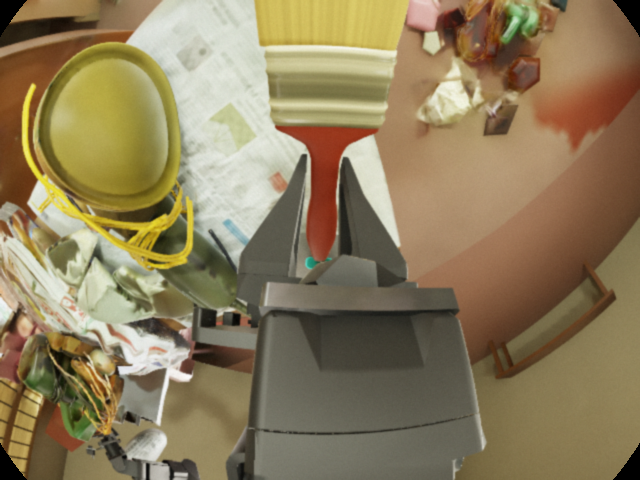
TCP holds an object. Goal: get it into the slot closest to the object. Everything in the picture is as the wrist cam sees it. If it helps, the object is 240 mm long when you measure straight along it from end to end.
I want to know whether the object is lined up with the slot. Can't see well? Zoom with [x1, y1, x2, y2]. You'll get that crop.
[290, 200, 390, 300]
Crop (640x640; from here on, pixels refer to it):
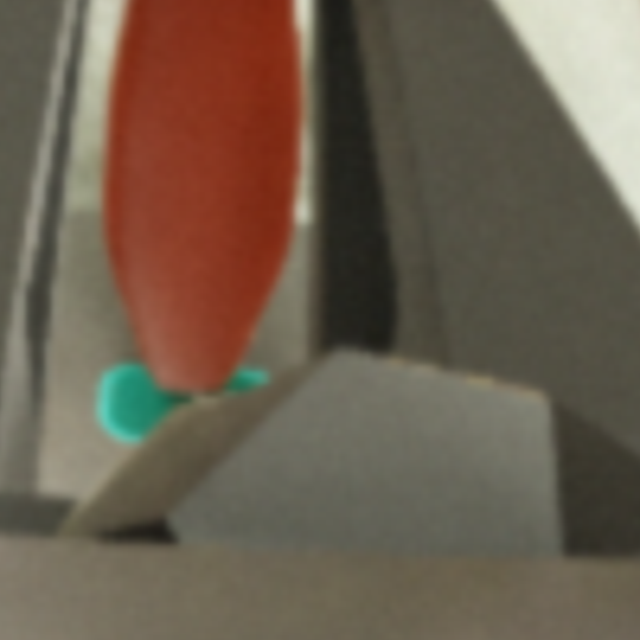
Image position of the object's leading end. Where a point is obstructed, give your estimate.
[189, 384]
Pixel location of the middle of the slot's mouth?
[191, 405]
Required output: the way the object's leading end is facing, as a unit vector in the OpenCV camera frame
[-0.03, 0.55, 0.84]
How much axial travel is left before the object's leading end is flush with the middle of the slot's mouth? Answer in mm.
3 mm
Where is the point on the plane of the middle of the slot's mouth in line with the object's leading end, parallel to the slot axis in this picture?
[187, 392]
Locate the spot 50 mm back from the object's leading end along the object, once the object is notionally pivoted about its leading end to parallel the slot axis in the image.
[238, 190]
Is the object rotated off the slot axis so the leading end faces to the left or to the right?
right
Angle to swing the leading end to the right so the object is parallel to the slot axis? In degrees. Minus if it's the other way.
-5
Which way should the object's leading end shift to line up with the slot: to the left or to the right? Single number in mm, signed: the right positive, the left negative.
1
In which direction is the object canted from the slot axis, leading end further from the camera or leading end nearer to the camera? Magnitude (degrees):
nearer, 1°
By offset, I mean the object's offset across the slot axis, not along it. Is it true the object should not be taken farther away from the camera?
Yes
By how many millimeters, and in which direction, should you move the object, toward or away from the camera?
2 mm toward the camera
